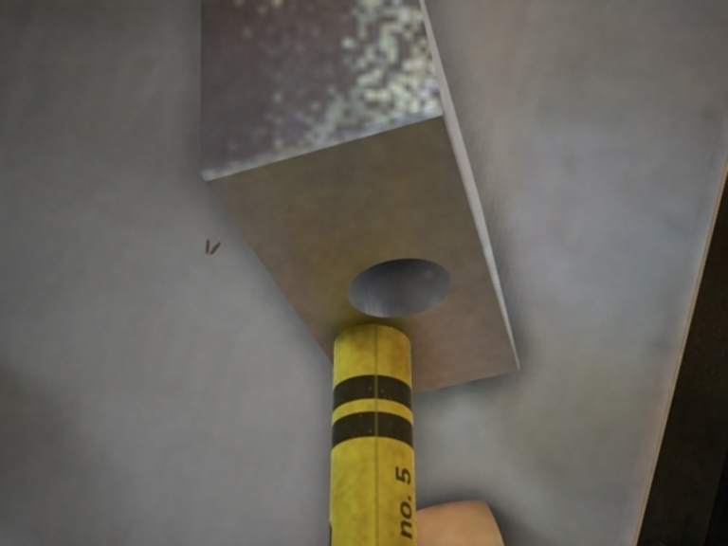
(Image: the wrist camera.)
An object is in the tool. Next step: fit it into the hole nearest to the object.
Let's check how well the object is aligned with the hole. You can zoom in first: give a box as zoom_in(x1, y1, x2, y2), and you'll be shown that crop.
zoom_in(200, 156, 590, 546)
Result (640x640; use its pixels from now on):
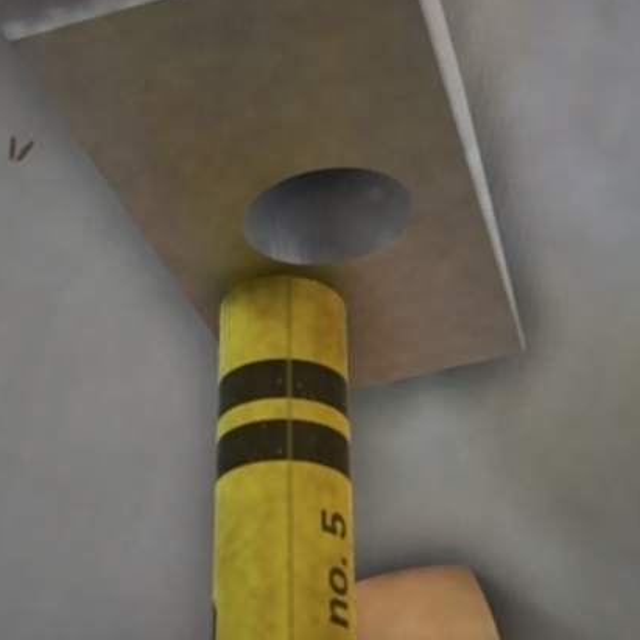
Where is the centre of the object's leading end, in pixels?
(282, 305)
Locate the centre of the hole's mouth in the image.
(328, 218)
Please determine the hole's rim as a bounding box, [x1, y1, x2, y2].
[242, 167, 414, 264]
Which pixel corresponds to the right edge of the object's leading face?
(345, 302)
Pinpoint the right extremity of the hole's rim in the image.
(414, 206)
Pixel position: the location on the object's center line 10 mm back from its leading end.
(283, 446)
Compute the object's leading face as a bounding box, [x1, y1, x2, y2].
[220, 272, 345, 335]
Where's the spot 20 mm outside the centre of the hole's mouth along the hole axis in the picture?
(377, 534)
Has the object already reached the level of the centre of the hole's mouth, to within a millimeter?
Yes
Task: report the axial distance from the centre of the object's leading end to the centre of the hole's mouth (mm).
0
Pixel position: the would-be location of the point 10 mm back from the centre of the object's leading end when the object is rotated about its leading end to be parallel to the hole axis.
(300, 445)
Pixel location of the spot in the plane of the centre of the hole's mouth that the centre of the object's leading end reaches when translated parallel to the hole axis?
(282, 298)
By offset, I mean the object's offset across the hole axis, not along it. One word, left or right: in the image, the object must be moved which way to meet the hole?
right
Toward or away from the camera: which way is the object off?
Away from the camera
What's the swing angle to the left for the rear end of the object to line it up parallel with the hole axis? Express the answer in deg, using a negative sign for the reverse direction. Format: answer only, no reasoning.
-6
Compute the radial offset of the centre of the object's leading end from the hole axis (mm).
10
